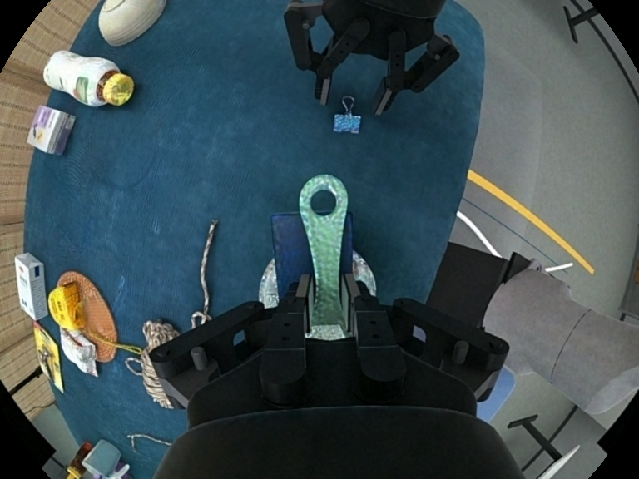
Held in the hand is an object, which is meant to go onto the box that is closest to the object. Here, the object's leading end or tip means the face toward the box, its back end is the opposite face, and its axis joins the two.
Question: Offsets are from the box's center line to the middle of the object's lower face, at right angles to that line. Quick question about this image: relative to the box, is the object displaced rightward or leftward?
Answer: It's displaced rightward.

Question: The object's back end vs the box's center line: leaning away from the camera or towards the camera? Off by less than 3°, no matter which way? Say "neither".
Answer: neither

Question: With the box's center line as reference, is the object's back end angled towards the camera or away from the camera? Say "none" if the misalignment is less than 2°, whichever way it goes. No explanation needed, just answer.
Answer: none

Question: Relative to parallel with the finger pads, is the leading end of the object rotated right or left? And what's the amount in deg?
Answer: left, 3°

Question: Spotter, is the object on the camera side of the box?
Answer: Yes

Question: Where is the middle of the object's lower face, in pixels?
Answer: (327, 300)

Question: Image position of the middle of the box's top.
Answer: (317, 323)

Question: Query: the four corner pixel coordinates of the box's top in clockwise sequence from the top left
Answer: (269, 214), (352, 210), (352, 396), (290, 401)

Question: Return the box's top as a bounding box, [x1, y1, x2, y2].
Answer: [269, 210, 352, 401]

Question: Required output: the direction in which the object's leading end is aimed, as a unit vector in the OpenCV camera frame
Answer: [-0.04, -0.13, 0.99]

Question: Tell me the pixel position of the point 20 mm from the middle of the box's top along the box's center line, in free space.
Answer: (319, 338)

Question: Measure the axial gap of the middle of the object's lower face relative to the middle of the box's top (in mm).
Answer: 4.1 mm

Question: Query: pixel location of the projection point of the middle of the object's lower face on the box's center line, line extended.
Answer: (317, 326)

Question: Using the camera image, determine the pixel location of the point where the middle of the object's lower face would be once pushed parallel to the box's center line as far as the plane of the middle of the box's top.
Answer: (326, 297)

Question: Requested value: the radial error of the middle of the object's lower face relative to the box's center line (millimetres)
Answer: 20.8 mm

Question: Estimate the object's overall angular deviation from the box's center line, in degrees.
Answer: 2°
